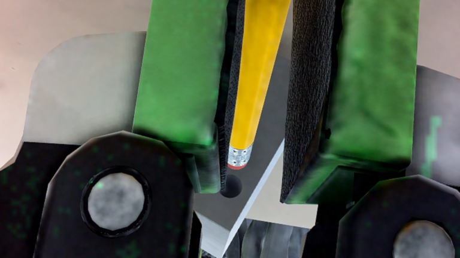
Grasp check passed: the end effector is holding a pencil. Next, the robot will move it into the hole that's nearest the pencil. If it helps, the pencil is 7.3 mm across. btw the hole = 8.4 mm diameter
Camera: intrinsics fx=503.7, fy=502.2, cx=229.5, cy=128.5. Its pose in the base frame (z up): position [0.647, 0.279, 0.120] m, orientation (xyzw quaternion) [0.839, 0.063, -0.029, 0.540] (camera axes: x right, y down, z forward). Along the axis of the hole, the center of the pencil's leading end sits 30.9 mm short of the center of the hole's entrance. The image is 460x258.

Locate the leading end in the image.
[236, 159]

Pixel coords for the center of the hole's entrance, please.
[229, 186]

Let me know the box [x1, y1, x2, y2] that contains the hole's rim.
[217, 174, 242, 198]

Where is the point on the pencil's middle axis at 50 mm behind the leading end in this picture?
[253, 69]

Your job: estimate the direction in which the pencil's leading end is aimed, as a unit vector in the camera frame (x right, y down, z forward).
[-0.06, 0.41, 0.91]

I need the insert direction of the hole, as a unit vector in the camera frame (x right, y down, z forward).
[-0.08, 0.41, 0.91]

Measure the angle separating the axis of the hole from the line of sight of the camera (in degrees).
18.2°

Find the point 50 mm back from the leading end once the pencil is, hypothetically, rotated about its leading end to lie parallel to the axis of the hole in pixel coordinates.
[258, 69]

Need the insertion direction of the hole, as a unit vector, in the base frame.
[0.00, -1.00, 0.00]

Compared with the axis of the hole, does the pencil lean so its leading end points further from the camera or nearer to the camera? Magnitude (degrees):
Further, 0.3°

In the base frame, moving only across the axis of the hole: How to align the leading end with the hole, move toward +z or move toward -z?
-z

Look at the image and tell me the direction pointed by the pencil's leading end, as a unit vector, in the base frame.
[0.02, -1.00, 0.00]

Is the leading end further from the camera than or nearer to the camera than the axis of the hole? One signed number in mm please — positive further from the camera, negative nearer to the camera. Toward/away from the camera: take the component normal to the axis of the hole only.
-2.0

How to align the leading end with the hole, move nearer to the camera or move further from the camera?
Further

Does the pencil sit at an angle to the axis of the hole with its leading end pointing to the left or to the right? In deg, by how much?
Right, 0.9°

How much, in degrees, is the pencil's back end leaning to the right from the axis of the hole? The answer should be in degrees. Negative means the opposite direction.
-0.9

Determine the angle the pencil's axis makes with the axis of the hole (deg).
1.0°
